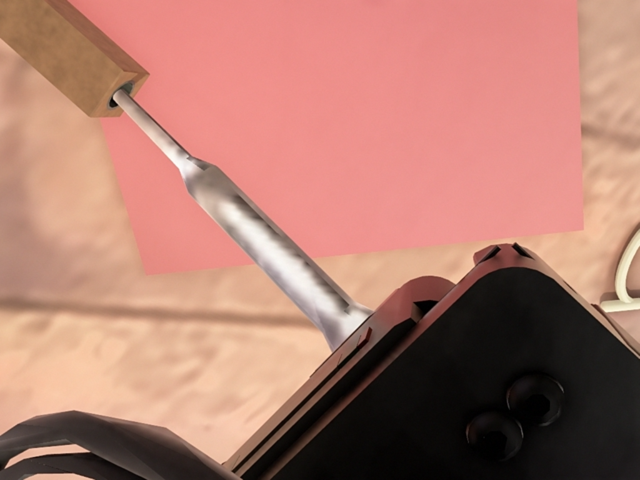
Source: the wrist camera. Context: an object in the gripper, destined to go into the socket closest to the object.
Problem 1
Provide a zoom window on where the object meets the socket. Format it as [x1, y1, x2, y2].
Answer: [80, 50, 190, 160]
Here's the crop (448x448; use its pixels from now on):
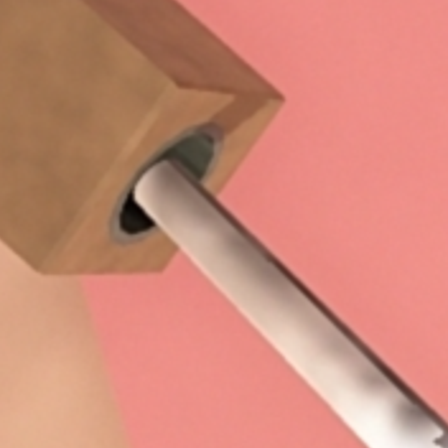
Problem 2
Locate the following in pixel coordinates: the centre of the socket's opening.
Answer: x=167, y=184
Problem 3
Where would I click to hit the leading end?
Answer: x=157, y=181
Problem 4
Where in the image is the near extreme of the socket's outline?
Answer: x=147, y=166
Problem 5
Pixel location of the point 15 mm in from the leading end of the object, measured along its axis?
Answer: x=303, y=328
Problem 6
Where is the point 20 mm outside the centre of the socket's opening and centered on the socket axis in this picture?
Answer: x=380, y=373
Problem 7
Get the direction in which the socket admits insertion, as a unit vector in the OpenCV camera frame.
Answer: [-0.75, -0.66, 0.01]
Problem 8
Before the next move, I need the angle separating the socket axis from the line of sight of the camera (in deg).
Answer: 69
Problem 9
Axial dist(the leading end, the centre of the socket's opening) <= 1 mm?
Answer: Yes
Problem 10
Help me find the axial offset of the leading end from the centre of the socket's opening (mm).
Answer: 0.4
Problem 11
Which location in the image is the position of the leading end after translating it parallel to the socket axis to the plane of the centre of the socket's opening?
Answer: x=153, y=177
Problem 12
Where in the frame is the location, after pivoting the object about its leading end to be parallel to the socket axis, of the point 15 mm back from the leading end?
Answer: x=319, y=325
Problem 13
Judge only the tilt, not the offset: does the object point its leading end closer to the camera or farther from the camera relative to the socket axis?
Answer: Farther
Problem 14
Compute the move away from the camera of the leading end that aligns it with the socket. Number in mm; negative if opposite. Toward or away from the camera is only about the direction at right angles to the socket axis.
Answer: 2.6
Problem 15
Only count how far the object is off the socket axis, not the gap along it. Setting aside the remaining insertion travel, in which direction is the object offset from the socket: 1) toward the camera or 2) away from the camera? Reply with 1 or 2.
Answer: 1
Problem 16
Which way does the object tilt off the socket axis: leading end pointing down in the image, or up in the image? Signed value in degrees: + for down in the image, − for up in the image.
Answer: -4
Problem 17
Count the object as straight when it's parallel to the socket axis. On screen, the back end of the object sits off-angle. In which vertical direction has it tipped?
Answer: Down
